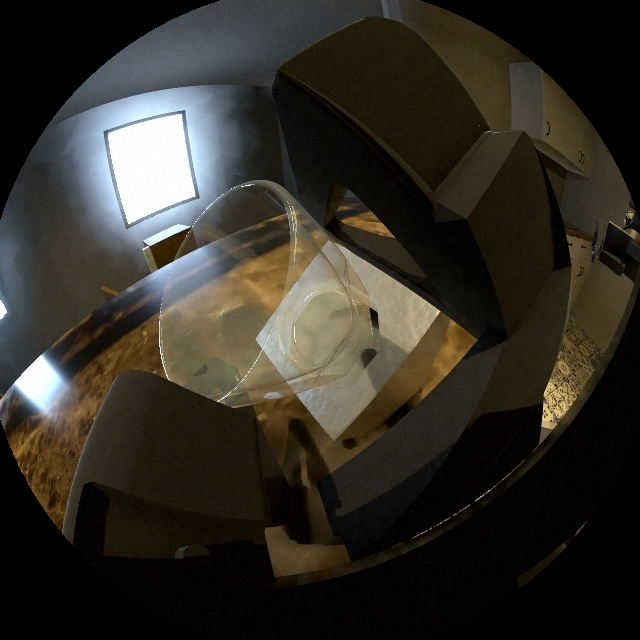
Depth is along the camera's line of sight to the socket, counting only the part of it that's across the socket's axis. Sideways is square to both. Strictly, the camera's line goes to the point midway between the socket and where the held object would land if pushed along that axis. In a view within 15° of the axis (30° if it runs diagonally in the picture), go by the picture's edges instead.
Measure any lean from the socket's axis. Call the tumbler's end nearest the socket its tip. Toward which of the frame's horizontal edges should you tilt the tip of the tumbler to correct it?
Toward the bottom edge

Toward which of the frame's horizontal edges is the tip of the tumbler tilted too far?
Toward the top edge

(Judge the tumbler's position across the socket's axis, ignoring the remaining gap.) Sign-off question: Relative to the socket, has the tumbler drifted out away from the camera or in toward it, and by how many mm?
In toward the camera, 5.2 mm

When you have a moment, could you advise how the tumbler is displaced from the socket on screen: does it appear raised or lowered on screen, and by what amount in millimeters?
Raised, 3.7 mm

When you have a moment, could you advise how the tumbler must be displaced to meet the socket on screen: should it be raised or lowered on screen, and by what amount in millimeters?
Lowered, 3.7 mm

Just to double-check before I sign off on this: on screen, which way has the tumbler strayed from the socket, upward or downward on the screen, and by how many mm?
Upward, 3.7 mm

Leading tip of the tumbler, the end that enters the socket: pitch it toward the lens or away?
Toward the lens
